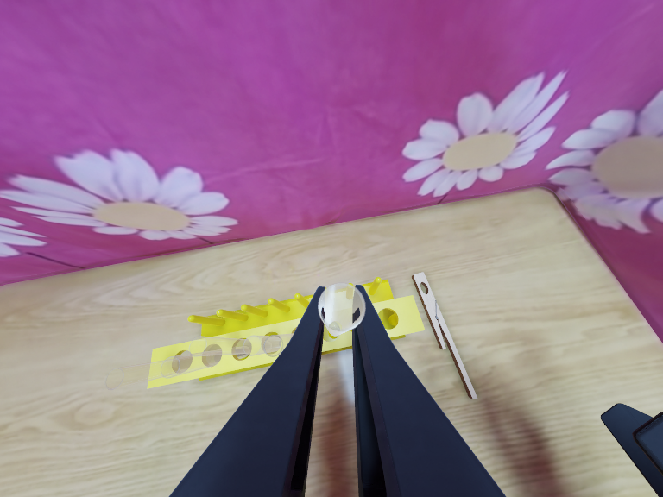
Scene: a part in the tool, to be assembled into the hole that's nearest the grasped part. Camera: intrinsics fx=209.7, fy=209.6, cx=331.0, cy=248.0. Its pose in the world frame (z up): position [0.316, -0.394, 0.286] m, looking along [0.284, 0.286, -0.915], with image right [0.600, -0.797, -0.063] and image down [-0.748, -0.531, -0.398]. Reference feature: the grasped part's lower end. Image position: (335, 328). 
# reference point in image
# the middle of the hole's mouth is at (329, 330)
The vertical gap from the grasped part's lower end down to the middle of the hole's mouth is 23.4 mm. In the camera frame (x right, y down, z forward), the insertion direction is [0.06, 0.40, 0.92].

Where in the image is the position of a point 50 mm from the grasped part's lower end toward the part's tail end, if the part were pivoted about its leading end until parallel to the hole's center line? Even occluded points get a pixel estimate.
(332, 325)
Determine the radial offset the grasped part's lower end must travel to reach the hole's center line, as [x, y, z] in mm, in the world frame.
[-4.7, 4.9, 0.0]
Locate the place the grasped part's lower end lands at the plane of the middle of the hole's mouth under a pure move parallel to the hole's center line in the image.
(336, 329)
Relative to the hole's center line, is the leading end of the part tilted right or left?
left
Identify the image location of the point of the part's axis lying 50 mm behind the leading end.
(335, 326)
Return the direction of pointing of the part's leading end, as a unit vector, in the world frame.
[-0.03, 0.05, -1.00]
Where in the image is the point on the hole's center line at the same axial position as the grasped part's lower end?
(328, 329)
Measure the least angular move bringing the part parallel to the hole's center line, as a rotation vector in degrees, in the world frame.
[-3, -2, 0]
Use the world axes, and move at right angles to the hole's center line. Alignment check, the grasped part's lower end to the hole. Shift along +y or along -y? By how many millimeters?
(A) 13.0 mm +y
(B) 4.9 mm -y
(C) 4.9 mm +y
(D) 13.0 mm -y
C
